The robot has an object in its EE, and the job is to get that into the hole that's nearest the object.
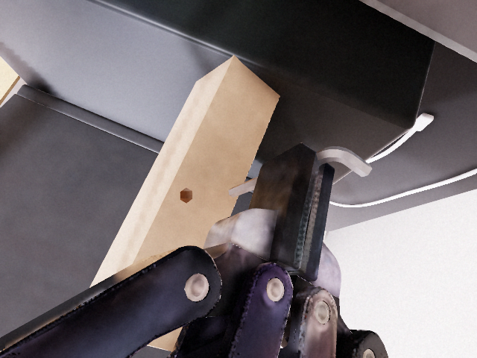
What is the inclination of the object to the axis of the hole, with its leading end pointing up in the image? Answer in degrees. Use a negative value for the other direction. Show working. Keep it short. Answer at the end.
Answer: Leading end at (232, 192)
50 mm back along its center line: (313, 160)
If it were straight, that would be at (318, 191)
The difference has a component of 30.9 px up in the image
At about 3.24 px/mm, that's 30.9 / 3.24 = 9.5 mm
Its back end leans asin(9.5 / 50) = 11° that way, so its leading end points down in the image
Answer: -11
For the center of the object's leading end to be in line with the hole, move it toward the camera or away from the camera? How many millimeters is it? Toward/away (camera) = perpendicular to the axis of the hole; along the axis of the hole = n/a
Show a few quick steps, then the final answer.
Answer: Leading end at (232, 192), hole at (186, 195)
Gap along the axis ≈ 29.5 mm
Pushed straight in, it lands at (202, 192)
Its miss has a component of 15.8 px away from the camera
Scale that way ≈ 1.79 px/mm
Offset = 15.8 / 1.79 = 8.8 mm
Answer: 8.8 mm toward
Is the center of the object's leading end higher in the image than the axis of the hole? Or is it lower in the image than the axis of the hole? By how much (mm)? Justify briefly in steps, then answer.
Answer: Leading end at (232, 192), hole at (186, 195)
Gap along the axis ≈ 29.5 mm
Pushed straight in, it lands at (202, 192)
Its miss has a component of 2.5 px up in the image
Scale that way ≈ 1.97 px/mm
Offset = 2.5 / 1.97 = 1.3 mm
Answer: 1.3 mm higher
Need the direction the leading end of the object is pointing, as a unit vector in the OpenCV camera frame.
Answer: [-0.52, 0.23, 0.82]
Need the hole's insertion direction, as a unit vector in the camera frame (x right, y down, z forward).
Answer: [-0.55, 0.04, 0.84]
